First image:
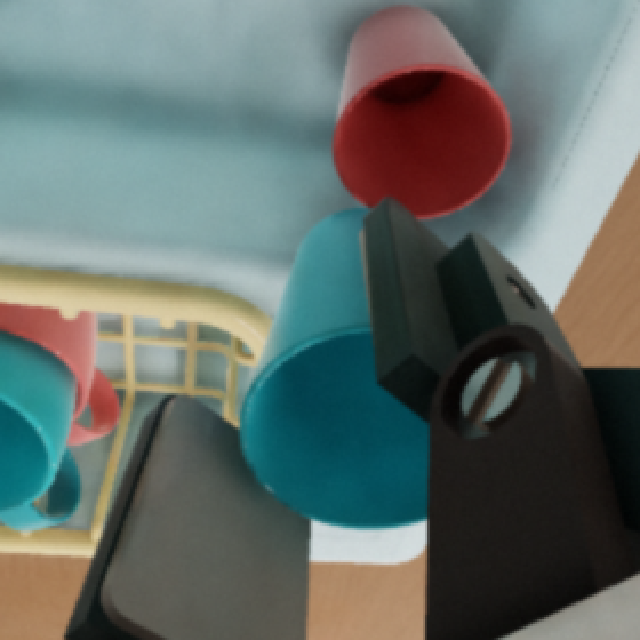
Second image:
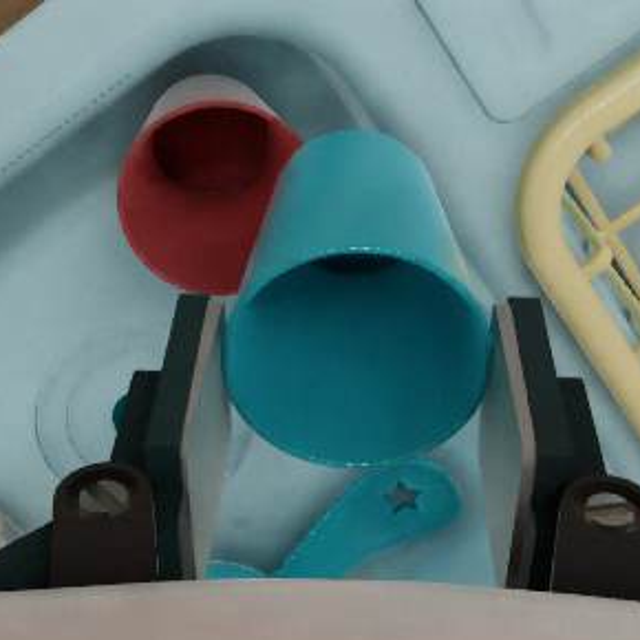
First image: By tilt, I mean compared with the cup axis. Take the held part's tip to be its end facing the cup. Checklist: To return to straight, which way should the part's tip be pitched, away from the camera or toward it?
The tip should be pitched 12° toward the camera.
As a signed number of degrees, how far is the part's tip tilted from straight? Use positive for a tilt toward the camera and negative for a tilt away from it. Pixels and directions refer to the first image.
-12°
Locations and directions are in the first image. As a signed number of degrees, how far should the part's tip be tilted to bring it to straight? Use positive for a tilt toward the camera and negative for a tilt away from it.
+12°
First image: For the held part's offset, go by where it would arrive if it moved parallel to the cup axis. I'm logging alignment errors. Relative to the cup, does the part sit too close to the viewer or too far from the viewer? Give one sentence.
It sits too far from the viewer.
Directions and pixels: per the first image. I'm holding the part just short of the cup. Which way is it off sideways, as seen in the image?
Left.
